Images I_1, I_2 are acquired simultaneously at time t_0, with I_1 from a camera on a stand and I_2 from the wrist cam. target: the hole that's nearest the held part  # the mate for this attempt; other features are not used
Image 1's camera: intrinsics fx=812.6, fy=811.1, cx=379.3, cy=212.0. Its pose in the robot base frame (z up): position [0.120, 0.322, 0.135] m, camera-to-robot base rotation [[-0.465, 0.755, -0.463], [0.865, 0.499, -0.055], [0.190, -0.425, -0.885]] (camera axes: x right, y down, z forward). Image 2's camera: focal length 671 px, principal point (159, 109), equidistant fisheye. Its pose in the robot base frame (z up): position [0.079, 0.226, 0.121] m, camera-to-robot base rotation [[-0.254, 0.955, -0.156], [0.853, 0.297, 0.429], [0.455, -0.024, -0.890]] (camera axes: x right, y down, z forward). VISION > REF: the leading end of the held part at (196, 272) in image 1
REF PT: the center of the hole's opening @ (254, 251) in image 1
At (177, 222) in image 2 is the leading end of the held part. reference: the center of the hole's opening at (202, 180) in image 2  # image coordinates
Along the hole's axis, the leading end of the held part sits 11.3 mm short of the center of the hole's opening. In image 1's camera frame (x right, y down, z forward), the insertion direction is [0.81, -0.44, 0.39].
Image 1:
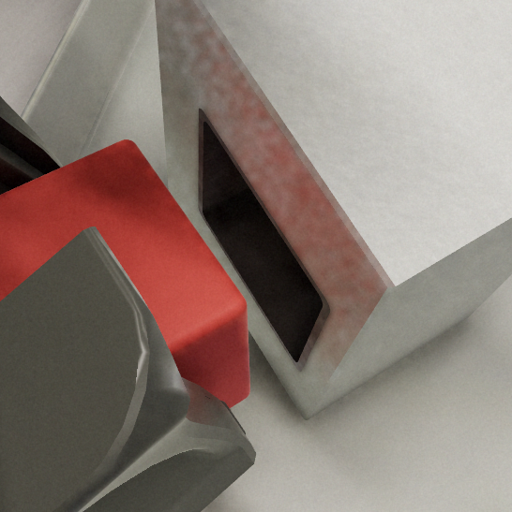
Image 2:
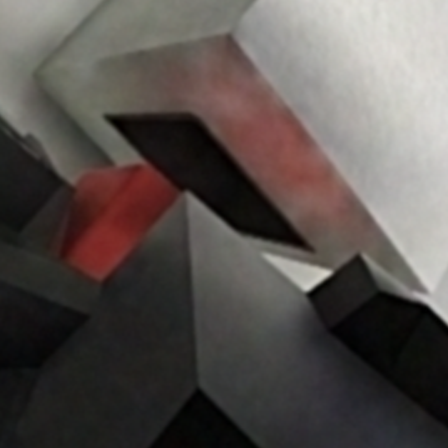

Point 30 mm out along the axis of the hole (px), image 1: (95, 335)
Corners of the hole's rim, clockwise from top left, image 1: (203, 117), (324, 302), (296, 364), (202, 214)
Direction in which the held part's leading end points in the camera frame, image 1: [0.80, -0.45, 0.40]
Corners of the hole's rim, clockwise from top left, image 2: (107, 119), (196, 119), (308, 248), (206, 223)
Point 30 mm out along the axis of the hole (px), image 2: (111, 291)
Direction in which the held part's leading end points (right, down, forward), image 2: [0.60, -0.72, 0.34]
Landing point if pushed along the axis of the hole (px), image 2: (211, 180)
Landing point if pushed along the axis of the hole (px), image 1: (254, 241)
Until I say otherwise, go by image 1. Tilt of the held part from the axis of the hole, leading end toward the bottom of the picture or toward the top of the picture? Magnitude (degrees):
0.8 deg up
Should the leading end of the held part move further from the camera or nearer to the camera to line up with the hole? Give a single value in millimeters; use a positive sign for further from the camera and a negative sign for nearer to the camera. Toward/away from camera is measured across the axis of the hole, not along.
+3.7
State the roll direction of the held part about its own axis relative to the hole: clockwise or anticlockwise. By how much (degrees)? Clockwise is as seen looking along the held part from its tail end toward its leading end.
9.0 deg anticlockwise
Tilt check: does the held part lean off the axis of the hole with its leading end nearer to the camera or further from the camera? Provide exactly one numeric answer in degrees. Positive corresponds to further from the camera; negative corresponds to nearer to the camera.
+1.0
